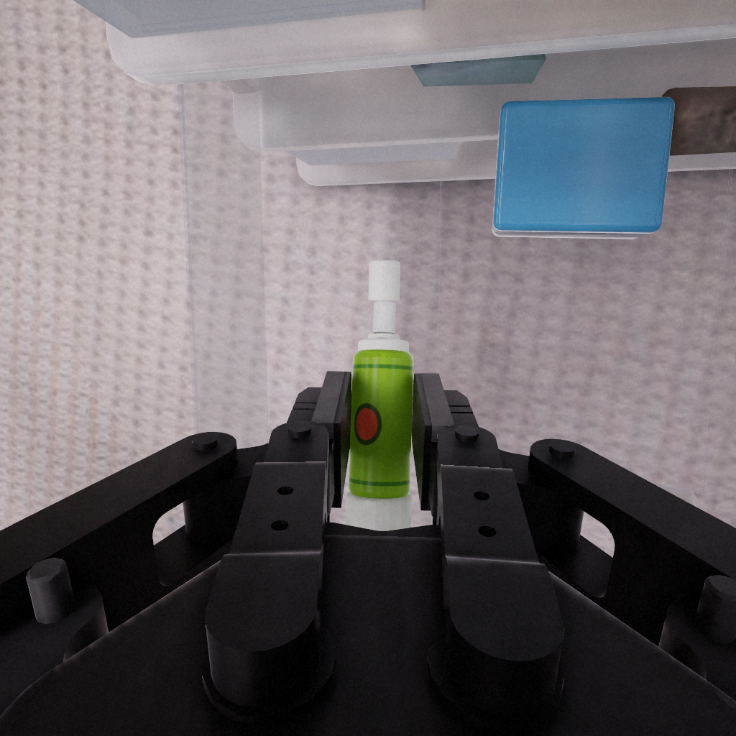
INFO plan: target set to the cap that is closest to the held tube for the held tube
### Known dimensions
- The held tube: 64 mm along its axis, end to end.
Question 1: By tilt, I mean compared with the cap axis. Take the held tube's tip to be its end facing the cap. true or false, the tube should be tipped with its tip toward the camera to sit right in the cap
true

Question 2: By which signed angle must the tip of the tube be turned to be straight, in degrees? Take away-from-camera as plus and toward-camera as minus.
-11.5°

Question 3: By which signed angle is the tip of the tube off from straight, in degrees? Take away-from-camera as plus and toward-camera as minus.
+11.5°
